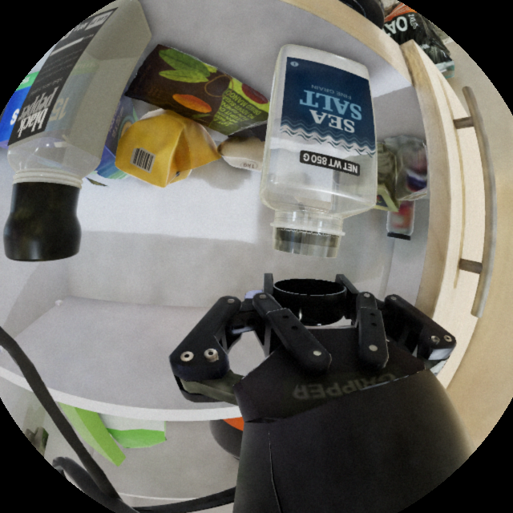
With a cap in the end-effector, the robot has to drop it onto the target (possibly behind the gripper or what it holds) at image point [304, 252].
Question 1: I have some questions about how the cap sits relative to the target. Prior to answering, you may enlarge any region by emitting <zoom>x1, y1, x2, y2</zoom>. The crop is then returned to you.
<zoom>250, 190, 400, 340</zoom>
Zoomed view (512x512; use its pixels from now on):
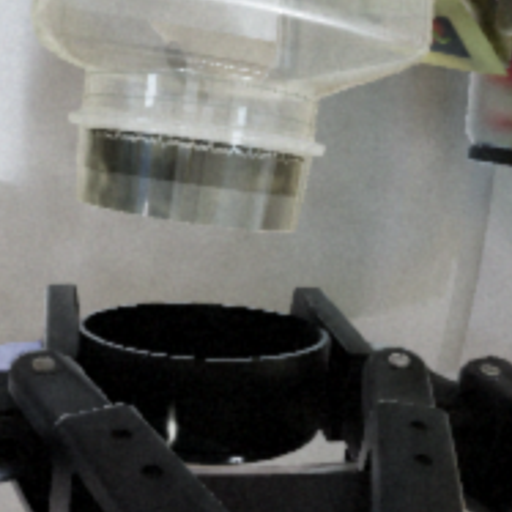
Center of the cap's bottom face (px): (203, 326)
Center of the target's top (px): (186, 212)
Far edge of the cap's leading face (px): (204, 302)
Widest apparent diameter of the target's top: 222 px
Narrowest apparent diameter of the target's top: 19 px
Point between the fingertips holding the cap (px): (183, 314)
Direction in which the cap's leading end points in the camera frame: [0.02, -1.00, -0.08]
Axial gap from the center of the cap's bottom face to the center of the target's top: 23 mm
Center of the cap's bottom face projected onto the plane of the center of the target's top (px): (220, 220)
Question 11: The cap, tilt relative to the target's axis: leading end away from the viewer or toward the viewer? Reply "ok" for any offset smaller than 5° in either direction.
ok
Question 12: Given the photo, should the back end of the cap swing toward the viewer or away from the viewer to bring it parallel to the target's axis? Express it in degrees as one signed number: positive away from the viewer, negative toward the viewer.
1
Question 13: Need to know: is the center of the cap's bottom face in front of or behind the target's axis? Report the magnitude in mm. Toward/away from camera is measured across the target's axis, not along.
Can't tell exactly from this view: somewhere between 11 mm in front and 18 mm behind. I'd look again from closer, or from another side.
